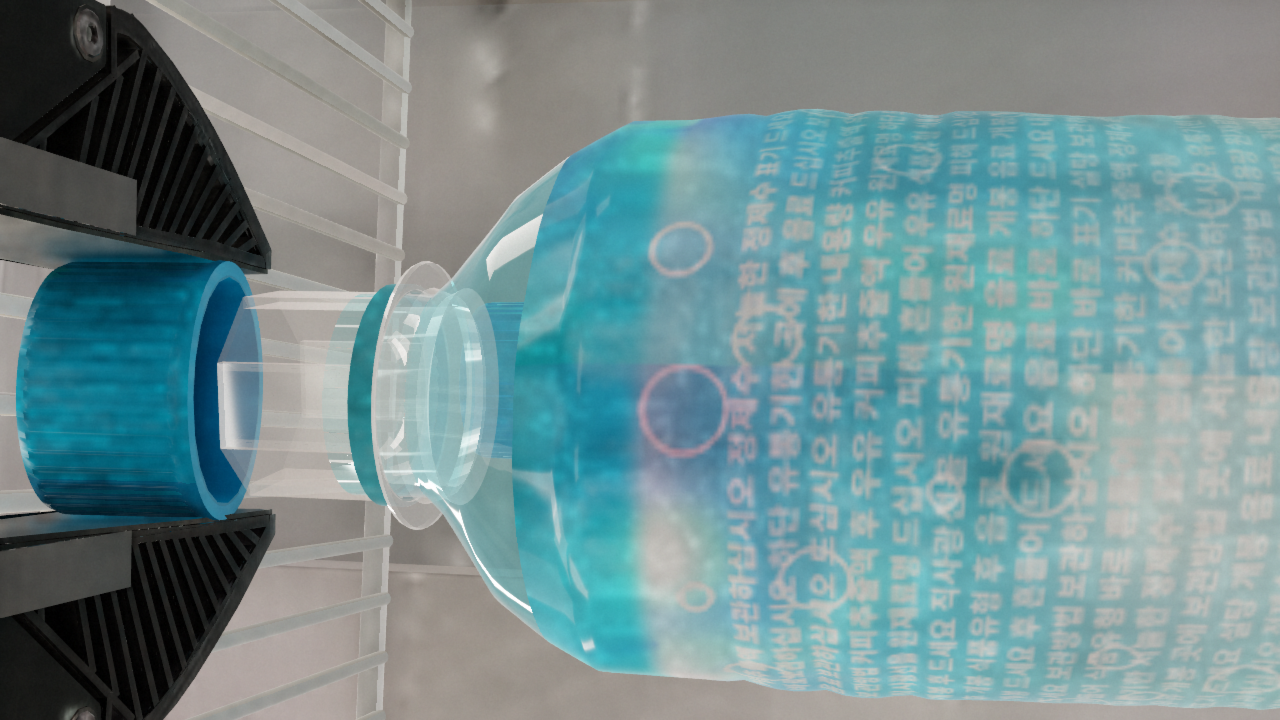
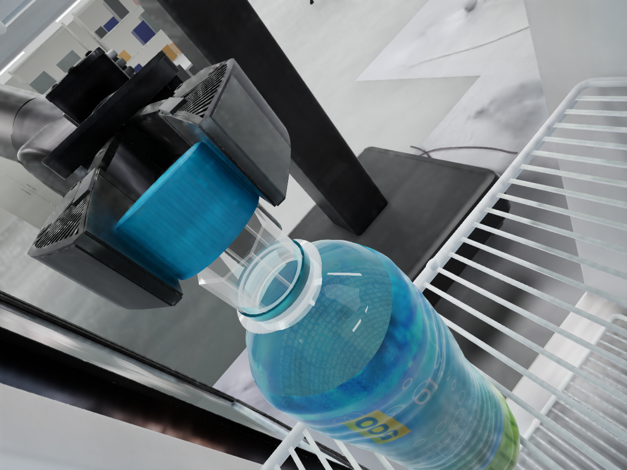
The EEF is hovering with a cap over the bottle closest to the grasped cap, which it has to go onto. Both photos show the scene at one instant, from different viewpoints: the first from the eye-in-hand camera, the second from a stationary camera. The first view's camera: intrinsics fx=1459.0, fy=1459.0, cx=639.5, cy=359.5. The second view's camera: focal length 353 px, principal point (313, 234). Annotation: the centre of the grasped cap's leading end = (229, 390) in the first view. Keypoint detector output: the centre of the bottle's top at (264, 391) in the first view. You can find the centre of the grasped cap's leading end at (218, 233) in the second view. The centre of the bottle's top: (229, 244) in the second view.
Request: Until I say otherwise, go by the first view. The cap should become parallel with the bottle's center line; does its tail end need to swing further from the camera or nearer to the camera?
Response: further
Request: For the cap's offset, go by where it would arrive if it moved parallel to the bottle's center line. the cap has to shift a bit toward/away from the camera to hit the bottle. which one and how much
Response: away, 4 mm
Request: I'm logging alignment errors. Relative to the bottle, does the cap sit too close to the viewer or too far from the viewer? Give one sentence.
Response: It sits too close to the viewer.
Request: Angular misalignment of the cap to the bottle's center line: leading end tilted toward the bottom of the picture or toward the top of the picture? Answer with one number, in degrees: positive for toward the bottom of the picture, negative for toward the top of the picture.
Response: -1
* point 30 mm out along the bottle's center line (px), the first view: (45, 385)
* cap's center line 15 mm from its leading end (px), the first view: (106, 389)
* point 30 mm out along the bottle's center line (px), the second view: (134, 168)
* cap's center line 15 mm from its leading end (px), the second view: (174, 196)
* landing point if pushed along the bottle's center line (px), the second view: (225, 239)
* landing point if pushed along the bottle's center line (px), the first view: (251, 391)
